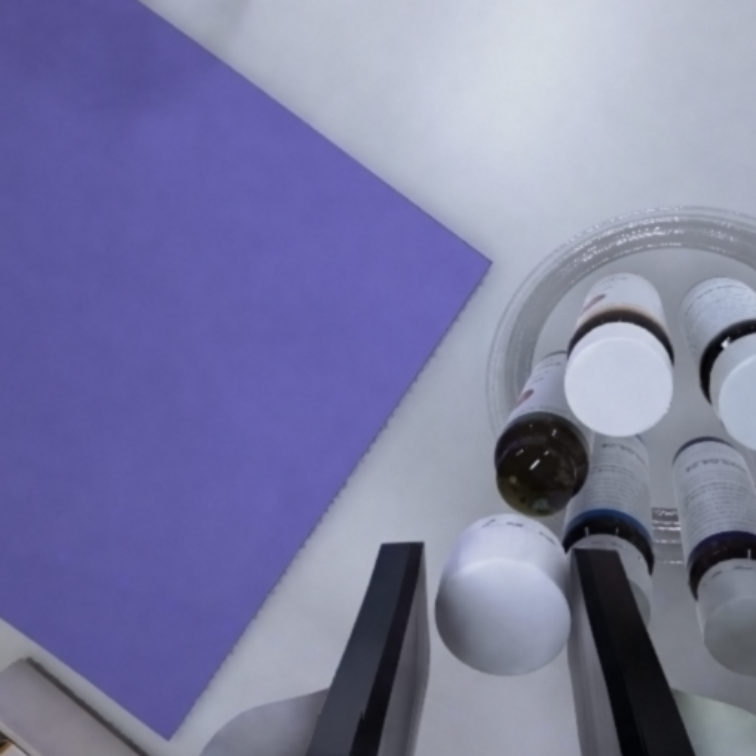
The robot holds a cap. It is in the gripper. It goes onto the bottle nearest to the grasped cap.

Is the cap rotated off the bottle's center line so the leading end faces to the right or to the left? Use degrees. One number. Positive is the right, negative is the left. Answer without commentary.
-7
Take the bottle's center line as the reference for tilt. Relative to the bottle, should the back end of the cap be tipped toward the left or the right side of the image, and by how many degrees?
Toward the left side, 7 degrees
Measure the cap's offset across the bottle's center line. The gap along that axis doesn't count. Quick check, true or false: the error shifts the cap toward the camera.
True
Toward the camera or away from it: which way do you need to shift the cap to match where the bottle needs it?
Away
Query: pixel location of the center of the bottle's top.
(534, 482)
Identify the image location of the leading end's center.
(508, 565)
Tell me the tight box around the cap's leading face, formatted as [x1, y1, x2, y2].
[451, 513, 567, 615]
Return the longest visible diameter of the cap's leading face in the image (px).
117
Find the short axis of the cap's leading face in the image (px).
101
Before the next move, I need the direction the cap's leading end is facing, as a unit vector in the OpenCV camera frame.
[0.07, -0.25, 0.97]
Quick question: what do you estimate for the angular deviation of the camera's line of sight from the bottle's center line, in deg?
32
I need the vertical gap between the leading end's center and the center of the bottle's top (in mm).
31.4
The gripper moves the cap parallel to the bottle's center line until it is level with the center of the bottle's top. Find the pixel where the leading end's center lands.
(537, 476)
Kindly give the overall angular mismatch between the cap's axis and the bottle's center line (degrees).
8
